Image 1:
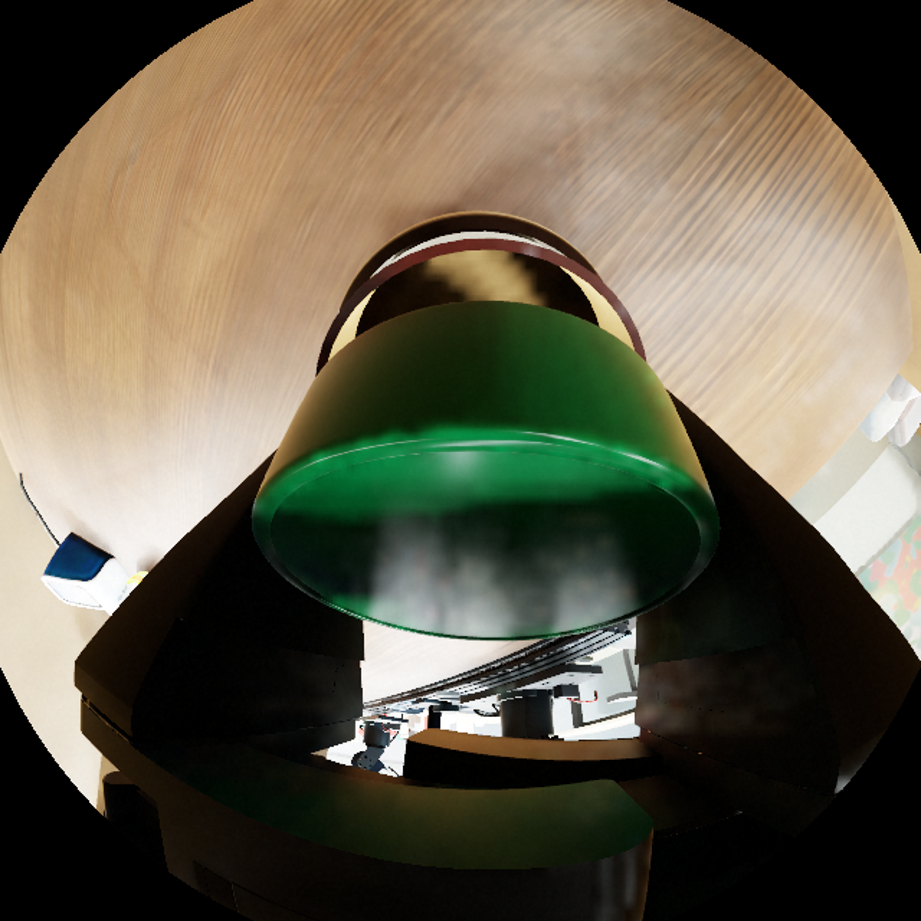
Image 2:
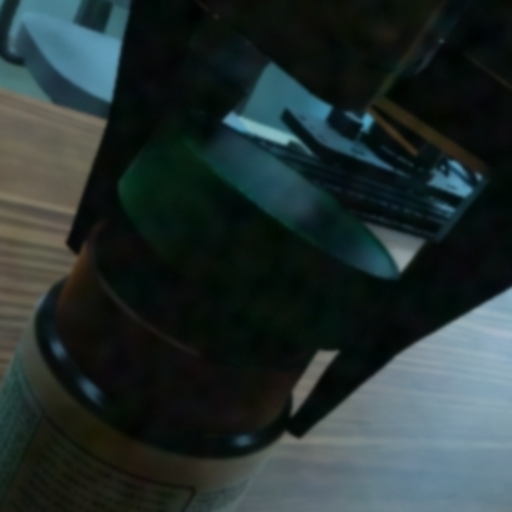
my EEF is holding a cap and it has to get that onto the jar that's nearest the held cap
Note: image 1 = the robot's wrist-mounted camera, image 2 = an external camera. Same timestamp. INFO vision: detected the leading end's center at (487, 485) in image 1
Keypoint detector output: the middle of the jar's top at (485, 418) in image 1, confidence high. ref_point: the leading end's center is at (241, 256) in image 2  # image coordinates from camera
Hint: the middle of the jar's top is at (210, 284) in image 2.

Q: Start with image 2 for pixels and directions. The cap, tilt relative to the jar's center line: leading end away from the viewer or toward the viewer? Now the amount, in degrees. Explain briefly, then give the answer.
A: Leading end at (241, 256)
20 mm back along its center line: (288, 191)
If it were straight, that would be at (279, 188)
The difference has a component of 2.9 px away from the viewer
At about 1.3 px/mm, that's 2.9 / 1.3 = 2.2 mm
Its tail end leans asin(2.2 / 20) = 6° that way, so its leading end points toward the viewer
Answer: 6° toward

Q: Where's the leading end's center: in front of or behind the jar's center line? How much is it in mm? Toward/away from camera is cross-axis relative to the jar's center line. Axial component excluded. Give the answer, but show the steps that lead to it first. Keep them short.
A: Image 2: leading end at (241, 256), jar at (210, 284)
Image 1: leading end at (487, 485), jar at (485, 418)
Let g be the gap along the axis, d the offset away from image 2's camera, and s the offset to the right in image 2
s ≈ 3.2 mm
In image 2 it looks 9.5 mm out along the axis: 0.89 g + 0.46 d - 0.01 s = 9.5
In image 1 it looks 11.6 mm out along the axis: 0.56 g + 0.81 d + 0.19 s = 11.6
Solving: g = 5.8 mm, d = 9.6 mm
Answer: 9.6 mm behind

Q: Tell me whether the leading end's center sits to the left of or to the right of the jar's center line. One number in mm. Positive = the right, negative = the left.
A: +3.2

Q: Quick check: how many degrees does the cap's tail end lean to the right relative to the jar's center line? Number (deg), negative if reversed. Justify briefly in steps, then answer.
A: Leading end at (241, 256)
20 mm back along its center line: (288, 191)
If it were straight, that would be at (279, 188)
The difference has a component of 10.0 px to the right
At about 4.26 px/mm, that's 10.0 / 4.26 = 2.3 mm
Its tail end leans asin(2.3 / 20) = 7° that way, so its leading end points to the left
Answer: +7
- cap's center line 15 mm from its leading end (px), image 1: (484, 563)
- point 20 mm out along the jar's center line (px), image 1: (493, 507)
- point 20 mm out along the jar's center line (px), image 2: (249, 214)
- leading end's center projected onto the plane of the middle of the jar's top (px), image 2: (230, 274)
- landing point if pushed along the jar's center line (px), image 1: (485, 463)

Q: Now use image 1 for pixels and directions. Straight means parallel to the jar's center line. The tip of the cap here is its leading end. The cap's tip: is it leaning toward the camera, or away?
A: toward

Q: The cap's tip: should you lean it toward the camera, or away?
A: away
